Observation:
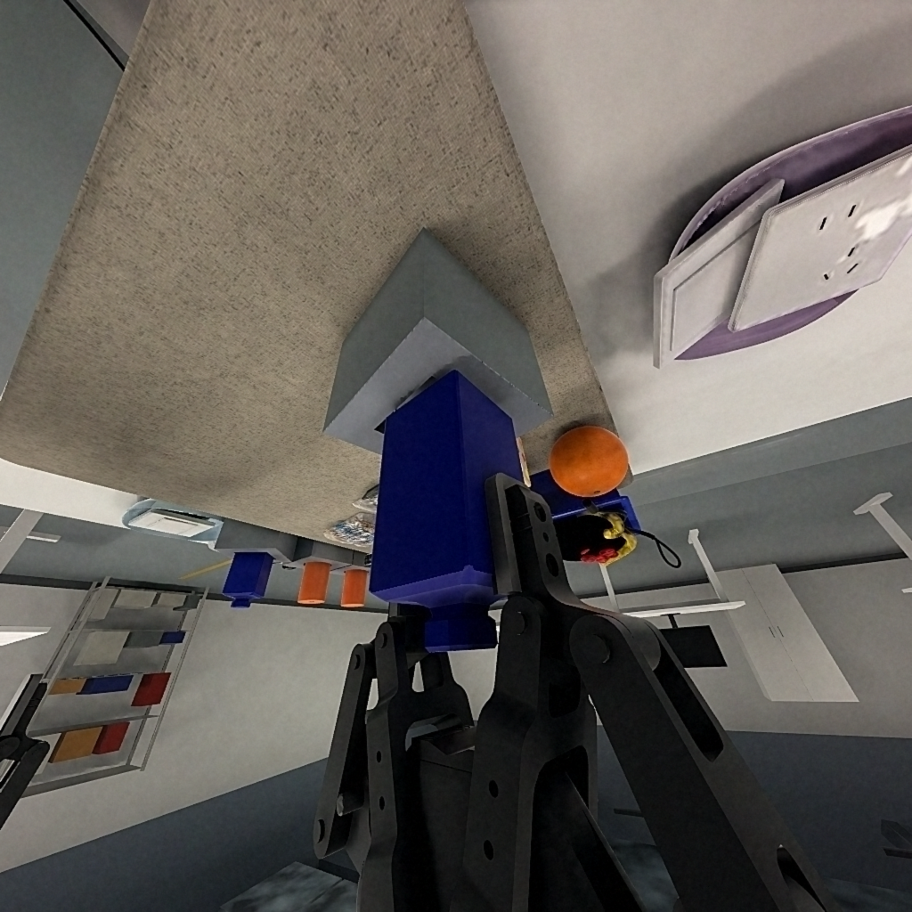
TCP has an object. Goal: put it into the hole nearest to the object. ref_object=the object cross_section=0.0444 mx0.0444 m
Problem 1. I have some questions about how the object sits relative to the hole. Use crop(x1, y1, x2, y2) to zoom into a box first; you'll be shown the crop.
crop(260, 160, 720, 620)
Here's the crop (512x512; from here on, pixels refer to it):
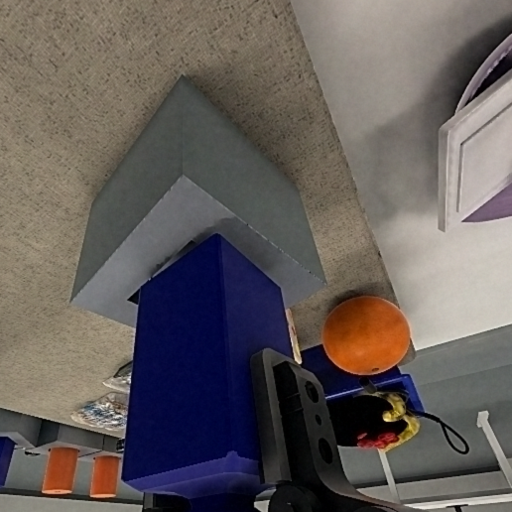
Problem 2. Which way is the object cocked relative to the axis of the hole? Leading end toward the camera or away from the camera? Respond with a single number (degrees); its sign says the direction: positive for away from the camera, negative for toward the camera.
0
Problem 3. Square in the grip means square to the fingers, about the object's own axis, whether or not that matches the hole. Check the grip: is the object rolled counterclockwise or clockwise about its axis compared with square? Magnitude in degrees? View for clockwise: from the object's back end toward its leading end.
Clockwise, 6°
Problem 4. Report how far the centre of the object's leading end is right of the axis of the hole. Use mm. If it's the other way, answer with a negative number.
+6
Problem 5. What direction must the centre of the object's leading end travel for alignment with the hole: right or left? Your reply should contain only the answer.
Left
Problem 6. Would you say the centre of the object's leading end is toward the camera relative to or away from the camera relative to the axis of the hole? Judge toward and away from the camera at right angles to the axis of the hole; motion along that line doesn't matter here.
Toward
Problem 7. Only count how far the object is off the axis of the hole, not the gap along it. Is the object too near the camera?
Yes
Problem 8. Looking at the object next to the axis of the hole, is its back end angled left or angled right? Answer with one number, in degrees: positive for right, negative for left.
0
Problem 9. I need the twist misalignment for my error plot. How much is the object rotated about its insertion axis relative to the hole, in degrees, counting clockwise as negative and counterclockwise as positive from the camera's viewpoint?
-6°
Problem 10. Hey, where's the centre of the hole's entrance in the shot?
(198, 294)
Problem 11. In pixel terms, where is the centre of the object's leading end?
(211, 286)
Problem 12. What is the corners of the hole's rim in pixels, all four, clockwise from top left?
(126, 299), (191, 239), (271, 289), (204, 333)
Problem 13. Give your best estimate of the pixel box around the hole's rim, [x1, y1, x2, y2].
[126, 239, 271, 333]
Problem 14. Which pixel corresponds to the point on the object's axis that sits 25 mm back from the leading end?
(214, 335)
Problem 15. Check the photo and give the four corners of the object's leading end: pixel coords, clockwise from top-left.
(138, 286), (217, 229), (282, 287), (208, 326)
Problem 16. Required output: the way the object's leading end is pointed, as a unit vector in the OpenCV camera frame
[-0.05, -0.84, 0.55]
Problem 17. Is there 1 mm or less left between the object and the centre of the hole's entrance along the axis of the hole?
No
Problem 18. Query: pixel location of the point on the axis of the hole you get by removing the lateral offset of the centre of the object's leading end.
(199, 306)
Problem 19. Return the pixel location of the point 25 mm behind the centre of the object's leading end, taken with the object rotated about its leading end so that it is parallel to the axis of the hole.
(214, 335)
